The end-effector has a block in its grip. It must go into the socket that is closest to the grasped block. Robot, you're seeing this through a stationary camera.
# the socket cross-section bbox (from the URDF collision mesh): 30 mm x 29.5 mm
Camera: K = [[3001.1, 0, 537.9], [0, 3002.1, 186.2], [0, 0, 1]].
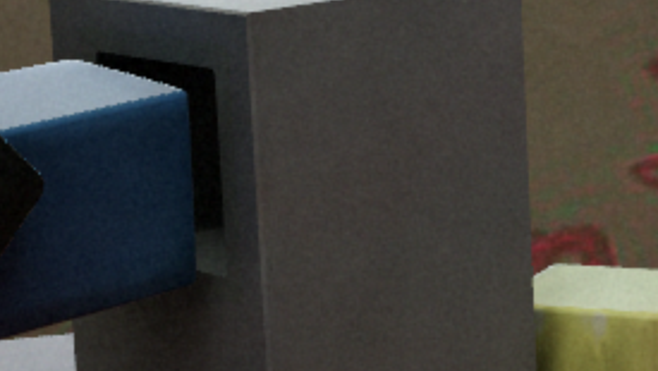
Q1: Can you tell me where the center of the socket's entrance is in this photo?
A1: [160, 162]

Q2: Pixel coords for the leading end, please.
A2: [136, 169]

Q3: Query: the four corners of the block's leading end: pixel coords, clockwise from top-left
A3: [73, 56], [192, 89], [201, 285], [85, 245]

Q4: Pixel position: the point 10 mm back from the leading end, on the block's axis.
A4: [79, 183]

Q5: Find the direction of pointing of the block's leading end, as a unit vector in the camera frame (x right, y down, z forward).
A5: [0.72, -0.20, 0.66]

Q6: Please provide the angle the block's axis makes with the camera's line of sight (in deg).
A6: 56°

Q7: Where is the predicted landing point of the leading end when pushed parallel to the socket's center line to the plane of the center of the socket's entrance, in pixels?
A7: [159, 165]

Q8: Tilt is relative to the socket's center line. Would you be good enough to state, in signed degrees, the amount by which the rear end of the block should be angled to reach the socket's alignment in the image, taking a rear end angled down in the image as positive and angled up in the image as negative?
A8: -3°

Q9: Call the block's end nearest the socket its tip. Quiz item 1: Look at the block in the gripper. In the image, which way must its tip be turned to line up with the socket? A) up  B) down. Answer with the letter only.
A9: B

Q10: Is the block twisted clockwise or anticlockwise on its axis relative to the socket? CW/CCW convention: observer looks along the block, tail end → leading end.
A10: Clockwise

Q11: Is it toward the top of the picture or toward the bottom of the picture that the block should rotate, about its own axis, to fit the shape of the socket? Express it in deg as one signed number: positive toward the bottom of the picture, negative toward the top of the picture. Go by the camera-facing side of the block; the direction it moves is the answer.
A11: -5

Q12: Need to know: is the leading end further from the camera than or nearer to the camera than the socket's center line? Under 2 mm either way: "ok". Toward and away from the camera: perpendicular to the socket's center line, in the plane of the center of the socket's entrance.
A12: ok

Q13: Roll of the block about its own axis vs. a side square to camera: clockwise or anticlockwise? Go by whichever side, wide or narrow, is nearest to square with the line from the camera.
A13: Clockwise
